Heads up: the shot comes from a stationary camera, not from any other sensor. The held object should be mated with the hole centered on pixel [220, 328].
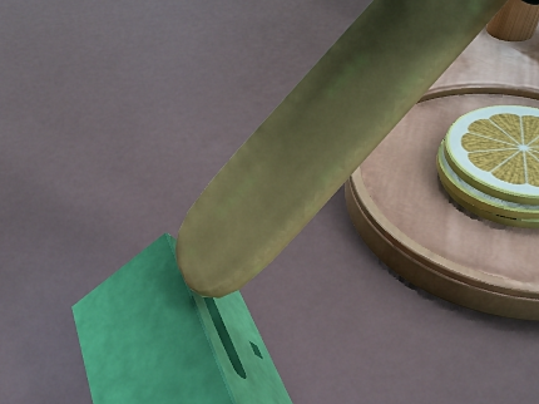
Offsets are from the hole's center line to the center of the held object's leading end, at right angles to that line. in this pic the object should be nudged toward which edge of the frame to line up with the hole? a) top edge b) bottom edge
b

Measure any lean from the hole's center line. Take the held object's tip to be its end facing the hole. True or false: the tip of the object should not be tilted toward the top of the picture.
False

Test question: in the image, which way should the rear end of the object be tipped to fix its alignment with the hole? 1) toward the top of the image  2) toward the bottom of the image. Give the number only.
2

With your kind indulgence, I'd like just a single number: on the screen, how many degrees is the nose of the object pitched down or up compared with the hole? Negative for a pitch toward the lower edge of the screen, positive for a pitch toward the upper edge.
-10°

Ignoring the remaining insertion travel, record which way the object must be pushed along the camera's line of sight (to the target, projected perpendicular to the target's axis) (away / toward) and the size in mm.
Away, 7 mm

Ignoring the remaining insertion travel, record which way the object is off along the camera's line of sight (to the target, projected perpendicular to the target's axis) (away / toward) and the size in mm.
Toward, 7 mm

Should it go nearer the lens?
No

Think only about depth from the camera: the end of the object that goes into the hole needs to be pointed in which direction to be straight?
Toward the camera

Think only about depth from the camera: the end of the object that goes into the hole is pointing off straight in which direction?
Away from the camera
